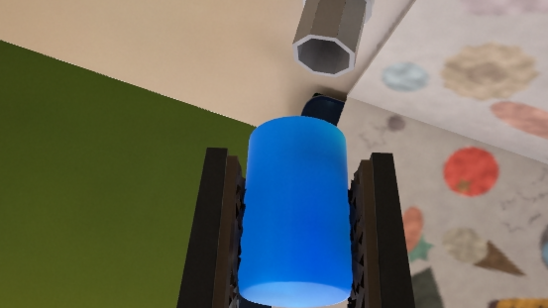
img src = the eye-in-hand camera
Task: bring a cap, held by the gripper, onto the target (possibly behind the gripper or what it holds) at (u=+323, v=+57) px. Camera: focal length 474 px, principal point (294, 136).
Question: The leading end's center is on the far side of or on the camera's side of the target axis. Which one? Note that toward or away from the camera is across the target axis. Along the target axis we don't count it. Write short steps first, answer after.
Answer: Leading end at (297, 142), target at (323, 57)
Gap along the axis ≈ 29.9 mm
Pushed straight on, it lands at (322, 49)
Its miss has a component of 6.9 px towards the camera
Scale that way ≈ 2.21 px/mm
Offset = 6.9 / 2.21 = 3.1 mm
=> Camera's side
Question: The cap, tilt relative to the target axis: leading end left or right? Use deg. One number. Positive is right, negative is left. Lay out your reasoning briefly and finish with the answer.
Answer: Leading end at (297, 142)
30 mm back along its center line: (295, 261)
If it were straight, that would be at (265, 260)
The difference has a component of 28.8 px right
At about 4.61 px/mm, that's 28.8 / 4.61 = 6.2 mm
Its rear end leans asin(6.2 / 30) = 12° that way, so its leading end points left
=> -12
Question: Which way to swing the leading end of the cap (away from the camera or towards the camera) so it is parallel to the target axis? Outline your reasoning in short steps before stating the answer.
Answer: If it were straight, the cap would be seen about 64° from end-on
It's seen about 59° from end-on
Its rear end leans 64 - 59 = 5° towards the camera, so its leading end points away from the camera
=> Towards
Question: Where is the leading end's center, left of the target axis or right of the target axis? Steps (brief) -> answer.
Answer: Leading end at (297, 142), target at (323, 57)
Gap along the axis ≈ 29.9 mm
Pushed straight on, it lands at (322, 49)
Its miss has a component of 2.4 px left
Scale that way ≈ 3.57 px/mm
Offset = 2.4 / 3.57 = 0.7 mm
=> Left
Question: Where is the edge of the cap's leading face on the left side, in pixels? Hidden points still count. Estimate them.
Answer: (249, 138)
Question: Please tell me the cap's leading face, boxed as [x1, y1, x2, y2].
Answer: [249, 115, 345, 166]
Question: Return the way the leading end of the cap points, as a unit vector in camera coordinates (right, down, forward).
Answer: [0.02, -0.85, 0.53]
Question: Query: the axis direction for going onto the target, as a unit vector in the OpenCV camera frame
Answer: [0.24, -0.86, 0.46]
